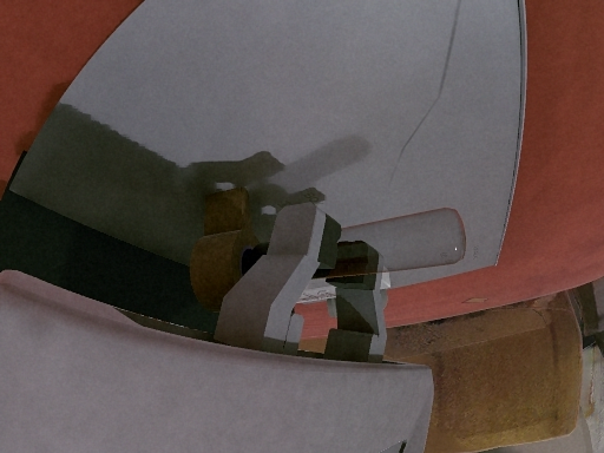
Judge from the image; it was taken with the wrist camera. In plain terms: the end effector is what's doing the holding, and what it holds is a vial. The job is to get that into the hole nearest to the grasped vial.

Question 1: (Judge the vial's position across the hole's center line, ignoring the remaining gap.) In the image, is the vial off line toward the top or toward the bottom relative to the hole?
Toward the top
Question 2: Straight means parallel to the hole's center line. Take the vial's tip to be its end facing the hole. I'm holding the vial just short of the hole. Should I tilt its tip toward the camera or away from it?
Toward the camera.
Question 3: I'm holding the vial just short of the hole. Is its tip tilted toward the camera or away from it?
Away from the camera.
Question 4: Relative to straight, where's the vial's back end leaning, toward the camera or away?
It's leaning toward the camera.
